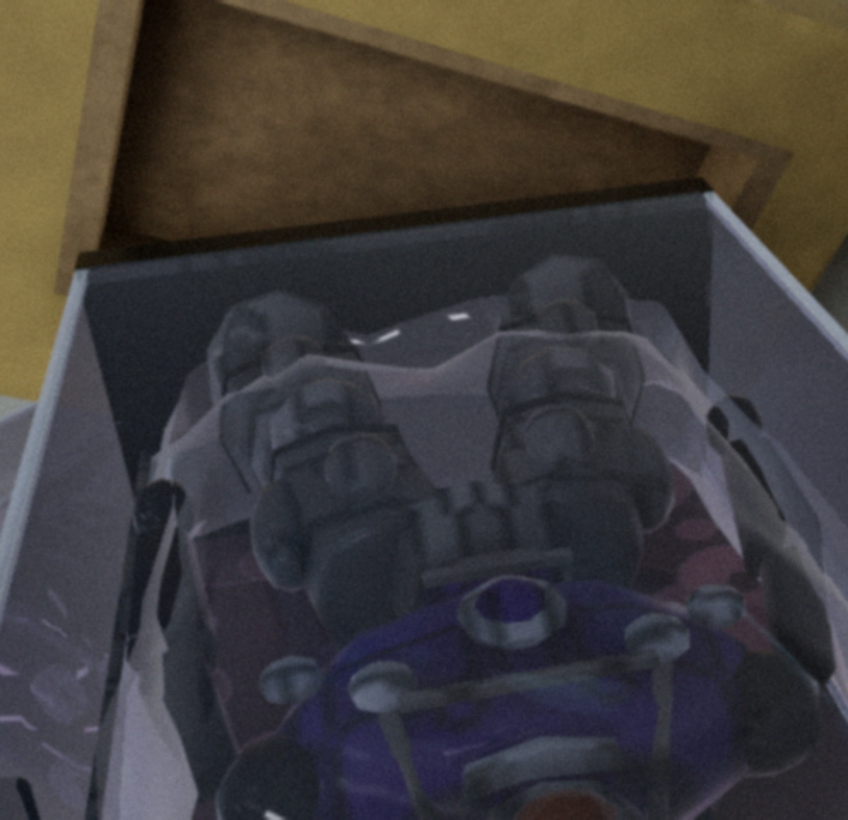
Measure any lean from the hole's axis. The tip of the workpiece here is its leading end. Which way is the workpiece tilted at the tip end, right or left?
Left
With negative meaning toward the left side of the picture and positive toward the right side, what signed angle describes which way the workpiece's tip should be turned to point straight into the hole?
+5°
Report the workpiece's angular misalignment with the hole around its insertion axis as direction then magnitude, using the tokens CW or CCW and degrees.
CCW 22
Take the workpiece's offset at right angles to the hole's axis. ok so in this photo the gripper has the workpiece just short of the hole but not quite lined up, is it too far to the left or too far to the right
too far to the left
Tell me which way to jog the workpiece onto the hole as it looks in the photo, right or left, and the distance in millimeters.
Right, 3 millimeters
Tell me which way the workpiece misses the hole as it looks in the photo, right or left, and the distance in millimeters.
Left, 3 millimeters
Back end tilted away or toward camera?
toward
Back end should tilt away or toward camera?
away
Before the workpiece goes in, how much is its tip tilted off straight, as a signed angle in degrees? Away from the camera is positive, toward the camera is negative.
+11°
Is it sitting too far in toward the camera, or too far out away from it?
Too far out away from it
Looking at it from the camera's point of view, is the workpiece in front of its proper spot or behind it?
behind
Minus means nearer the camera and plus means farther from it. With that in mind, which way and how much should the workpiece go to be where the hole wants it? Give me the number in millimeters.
-16 mm
